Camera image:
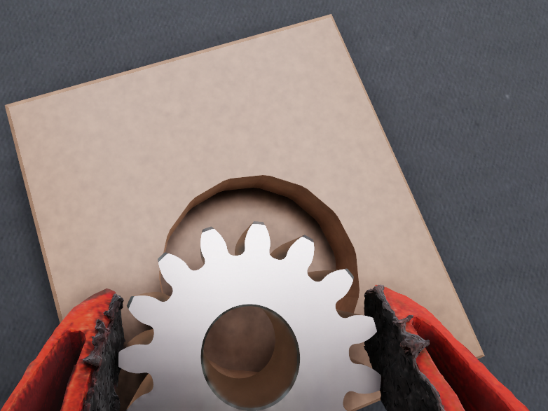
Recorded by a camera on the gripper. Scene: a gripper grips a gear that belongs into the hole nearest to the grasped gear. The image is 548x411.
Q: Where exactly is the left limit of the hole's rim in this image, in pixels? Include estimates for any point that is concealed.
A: [159, 273]
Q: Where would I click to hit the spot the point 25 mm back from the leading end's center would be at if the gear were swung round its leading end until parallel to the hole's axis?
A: [258, 353]
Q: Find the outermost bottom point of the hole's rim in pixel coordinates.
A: [263, 384]
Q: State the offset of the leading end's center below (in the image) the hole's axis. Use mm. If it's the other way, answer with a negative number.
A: 13.0
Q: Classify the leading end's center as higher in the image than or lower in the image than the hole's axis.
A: Lower
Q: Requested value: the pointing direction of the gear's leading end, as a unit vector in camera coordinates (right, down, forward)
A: [-0.02, 0.26, 0.96]
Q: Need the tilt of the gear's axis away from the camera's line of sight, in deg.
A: 7°
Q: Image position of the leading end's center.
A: [238, 338]
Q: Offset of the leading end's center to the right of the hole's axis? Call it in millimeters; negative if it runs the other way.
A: -5.5
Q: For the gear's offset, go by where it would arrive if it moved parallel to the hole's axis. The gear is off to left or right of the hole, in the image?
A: Left
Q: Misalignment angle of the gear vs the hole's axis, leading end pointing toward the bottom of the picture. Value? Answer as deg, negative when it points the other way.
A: -1
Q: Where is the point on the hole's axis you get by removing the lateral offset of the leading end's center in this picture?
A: [263, 273]
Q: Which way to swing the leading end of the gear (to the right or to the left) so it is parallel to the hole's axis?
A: Left
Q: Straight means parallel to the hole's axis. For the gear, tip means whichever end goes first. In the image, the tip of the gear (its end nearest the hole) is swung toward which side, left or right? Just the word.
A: right
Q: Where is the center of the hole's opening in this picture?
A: [260, 273]
